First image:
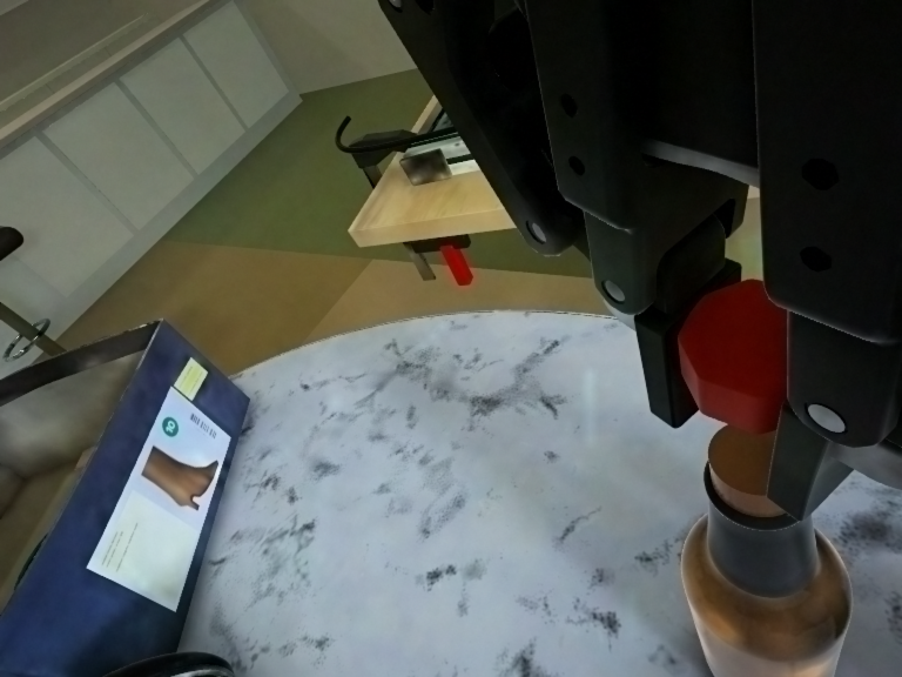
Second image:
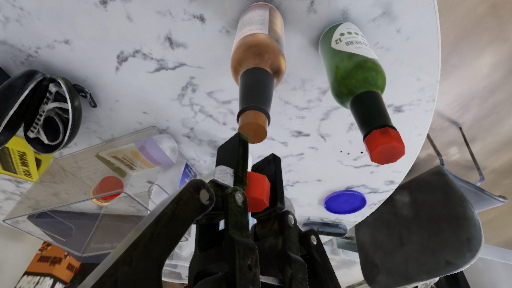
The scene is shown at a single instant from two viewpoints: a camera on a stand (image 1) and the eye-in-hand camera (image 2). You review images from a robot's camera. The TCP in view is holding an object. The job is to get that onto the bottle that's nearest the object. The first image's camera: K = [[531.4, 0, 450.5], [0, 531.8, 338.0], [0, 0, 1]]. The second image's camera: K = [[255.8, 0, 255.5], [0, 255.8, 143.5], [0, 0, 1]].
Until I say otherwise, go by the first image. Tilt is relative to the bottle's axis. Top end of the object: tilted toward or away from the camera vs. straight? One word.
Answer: toward
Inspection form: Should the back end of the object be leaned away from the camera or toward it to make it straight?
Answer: The back end should be leaned 8° away from the camera.
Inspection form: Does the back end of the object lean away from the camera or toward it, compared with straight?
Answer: The back end leans 8° toward the camera.
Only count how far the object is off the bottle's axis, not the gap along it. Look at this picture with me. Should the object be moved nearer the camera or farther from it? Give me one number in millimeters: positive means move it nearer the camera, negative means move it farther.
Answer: -4.3 mm
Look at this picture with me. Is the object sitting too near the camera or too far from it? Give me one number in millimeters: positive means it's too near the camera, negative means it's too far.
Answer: +4.3 mm
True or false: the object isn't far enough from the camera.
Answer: True
